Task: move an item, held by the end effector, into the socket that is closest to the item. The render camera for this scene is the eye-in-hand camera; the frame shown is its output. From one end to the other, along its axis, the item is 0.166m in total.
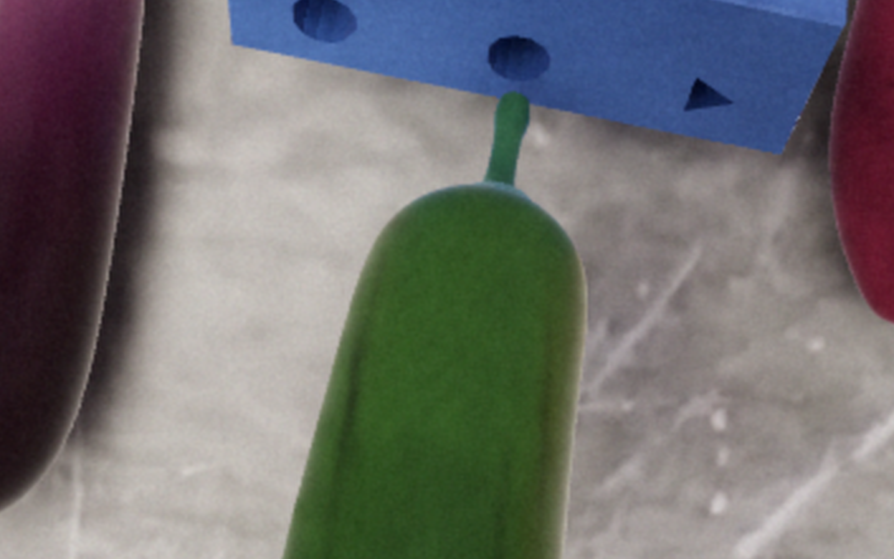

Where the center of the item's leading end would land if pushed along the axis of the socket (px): (517, 83)
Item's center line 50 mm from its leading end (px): (467, 365)
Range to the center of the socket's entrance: 20.0 cm
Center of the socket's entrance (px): (518, 59)
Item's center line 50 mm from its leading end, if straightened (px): (465, 428)

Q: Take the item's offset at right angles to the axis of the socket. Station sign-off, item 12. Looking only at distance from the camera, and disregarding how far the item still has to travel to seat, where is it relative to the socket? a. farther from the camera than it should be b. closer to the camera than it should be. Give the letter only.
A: a

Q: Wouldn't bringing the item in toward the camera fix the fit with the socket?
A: Yes

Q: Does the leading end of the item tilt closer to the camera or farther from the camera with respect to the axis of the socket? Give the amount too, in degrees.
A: Farther, 15°

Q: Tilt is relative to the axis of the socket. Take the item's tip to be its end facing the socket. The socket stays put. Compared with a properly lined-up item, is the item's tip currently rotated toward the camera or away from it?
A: The tip is rotated 15° away from the camera.
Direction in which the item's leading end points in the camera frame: [0.06, -0.78, 0.62]
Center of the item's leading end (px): (514, 104)
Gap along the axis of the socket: 3.7 mm
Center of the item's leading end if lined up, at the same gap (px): (514, 80)
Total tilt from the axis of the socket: 15°
